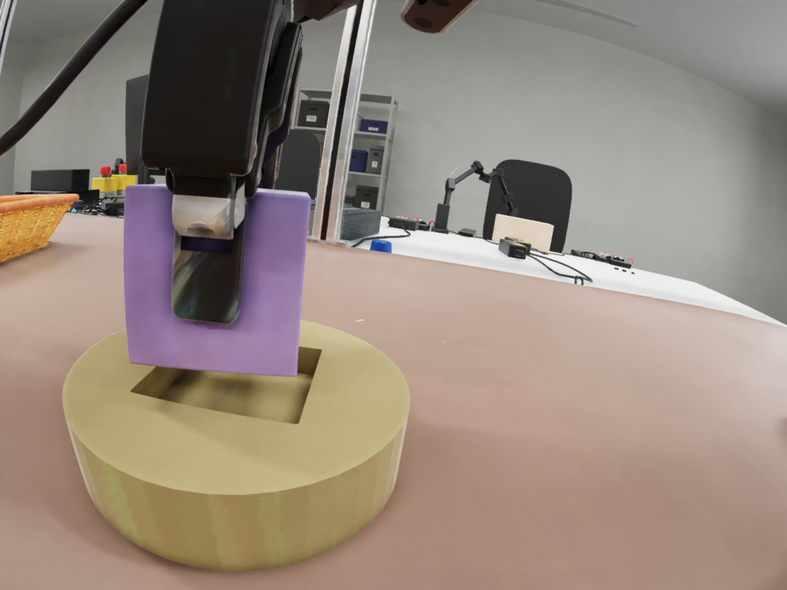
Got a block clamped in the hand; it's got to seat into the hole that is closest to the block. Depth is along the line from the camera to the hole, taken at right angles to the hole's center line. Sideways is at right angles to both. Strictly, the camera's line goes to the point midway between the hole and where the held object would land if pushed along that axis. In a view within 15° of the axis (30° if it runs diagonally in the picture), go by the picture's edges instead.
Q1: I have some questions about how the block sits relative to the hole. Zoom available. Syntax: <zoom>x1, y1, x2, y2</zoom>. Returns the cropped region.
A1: <zoom>50, 100, 460, 510</zoom>
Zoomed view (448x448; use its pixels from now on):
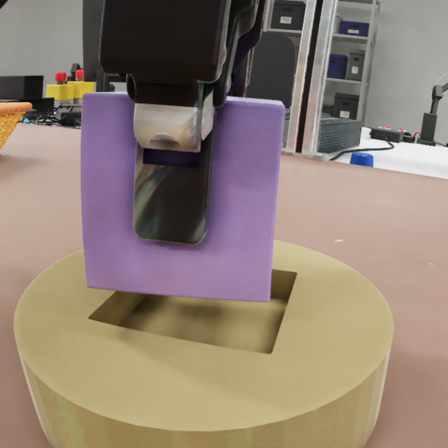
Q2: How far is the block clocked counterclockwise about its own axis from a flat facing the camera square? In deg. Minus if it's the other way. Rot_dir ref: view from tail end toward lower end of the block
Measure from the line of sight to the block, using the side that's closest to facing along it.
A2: -10
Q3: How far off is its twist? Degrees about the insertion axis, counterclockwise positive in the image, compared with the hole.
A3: +11
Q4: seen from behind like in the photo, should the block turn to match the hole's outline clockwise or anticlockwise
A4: clockwise
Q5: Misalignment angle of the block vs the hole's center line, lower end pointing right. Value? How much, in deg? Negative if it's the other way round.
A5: 0
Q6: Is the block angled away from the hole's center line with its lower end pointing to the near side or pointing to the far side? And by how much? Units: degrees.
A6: Near side, 1 degree
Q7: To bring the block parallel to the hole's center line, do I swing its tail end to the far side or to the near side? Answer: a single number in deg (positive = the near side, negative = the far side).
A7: +1
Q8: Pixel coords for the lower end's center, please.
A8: (189,262)
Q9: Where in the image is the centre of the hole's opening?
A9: (202,294)
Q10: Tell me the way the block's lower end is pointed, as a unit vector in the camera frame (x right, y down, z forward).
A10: [-0.13, 0.96, 0.24]
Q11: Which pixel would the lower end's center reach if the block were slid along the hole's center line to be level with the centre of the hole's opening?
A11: (190,293)
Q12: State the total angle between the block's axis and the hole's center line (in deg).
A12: 1 degree
